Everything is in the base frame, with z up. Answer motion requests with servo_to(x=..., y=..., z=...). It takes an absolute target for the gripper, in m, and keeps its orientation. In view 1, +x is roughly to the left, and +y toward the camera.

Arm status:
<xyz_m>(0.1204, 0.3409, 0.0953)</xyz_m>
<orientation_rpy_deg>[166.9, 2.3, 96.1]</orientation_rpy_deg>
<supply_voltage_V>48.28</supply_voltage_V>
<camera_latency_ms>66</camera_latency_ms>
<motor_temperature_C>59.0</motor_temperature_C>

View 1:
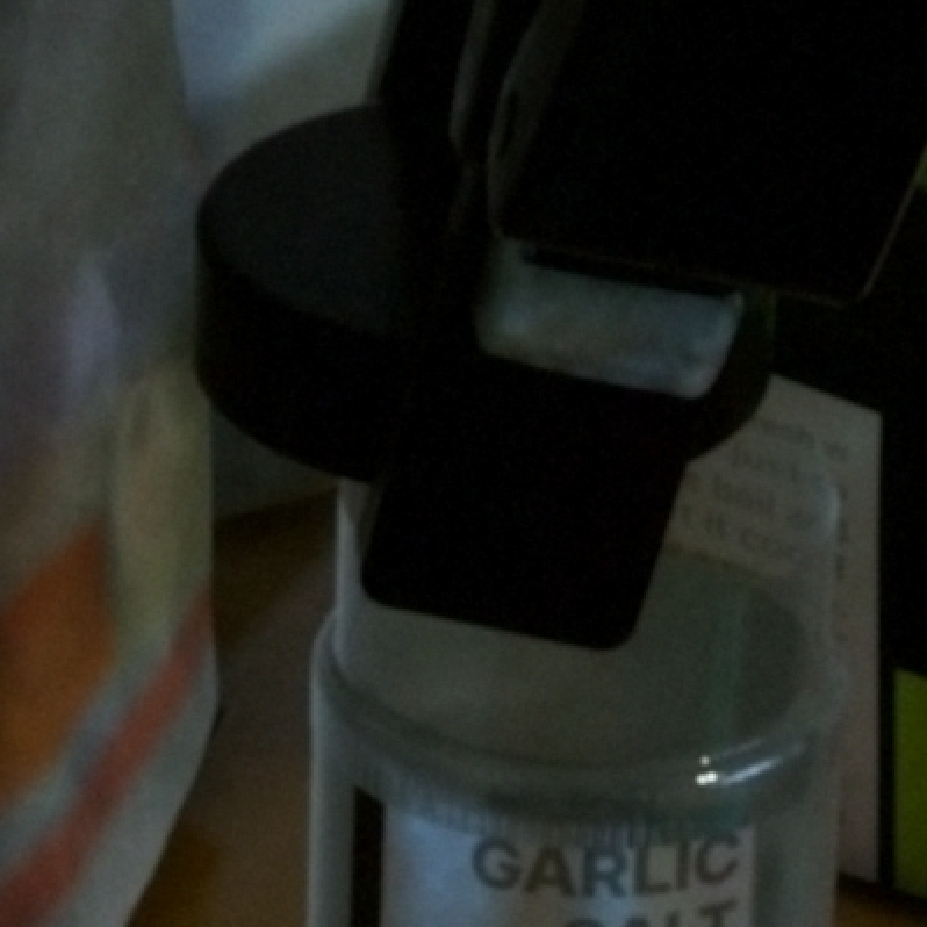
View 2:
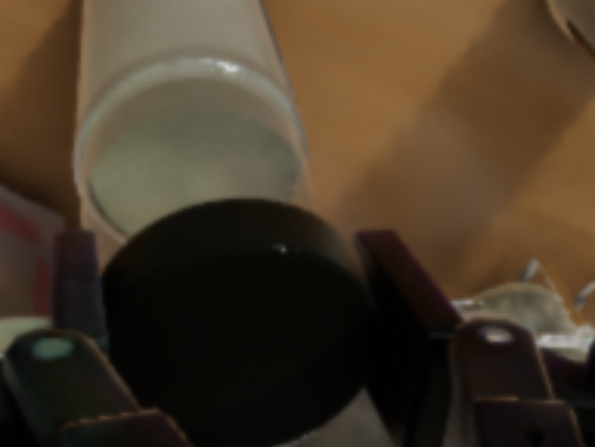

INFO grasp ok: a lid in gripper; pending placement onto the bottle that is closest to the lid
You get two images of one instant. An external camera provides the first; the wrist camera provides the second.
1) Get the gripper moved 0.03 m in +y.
servo_to(x=0.1204, y=0.3709, z=0.0953)
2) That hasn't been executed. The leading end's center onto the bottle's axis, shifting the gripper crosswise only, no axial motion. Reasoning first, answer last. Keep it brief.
Now at (0.1204, 0.3409, 0.0953)
Move by (-0.0088, -0.0061, 0.0000)
x: 0.1204 - 0.0088 = 0.1116
y: 0.3409 - 0.0061 = 0.3348
z: 0.0953 + 0.0000 = 0.0953
Answer: servo_to(x=0.1116, y=0.3348, z=0.0953)
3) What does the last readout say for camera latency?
66 ms
